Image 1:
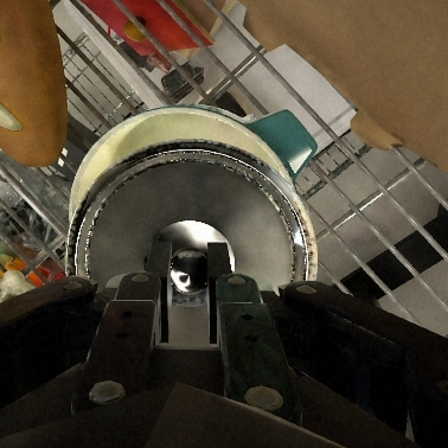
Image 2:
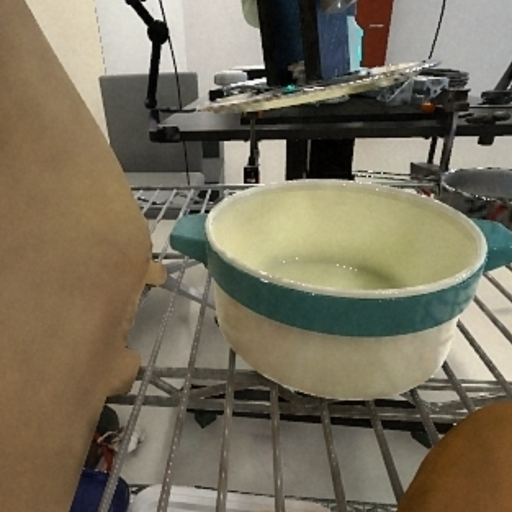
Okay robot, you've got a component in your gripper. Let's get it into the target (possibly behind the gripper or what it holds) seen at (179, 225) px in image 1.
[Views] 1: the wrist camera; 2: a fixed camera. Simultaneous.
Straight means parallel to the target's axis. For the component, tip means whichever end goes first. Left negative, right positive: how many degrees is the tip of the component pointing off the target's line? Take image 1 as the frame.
-7°
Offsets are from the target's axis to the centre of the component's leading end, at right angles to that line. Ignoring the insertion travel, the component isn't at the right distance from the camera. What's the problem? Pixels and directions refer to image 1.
It's too close to the camera.
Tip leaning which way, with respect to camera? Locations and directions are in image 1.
Away from the camera.
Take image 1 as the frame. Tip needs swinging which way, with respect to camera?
Toward the camera.
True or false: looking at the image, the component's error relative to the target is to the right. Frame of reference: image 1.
True
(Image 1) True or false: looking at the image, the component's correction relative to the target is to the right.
False
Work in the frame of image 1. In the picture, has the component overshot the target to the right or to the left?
It has overshot to the right.
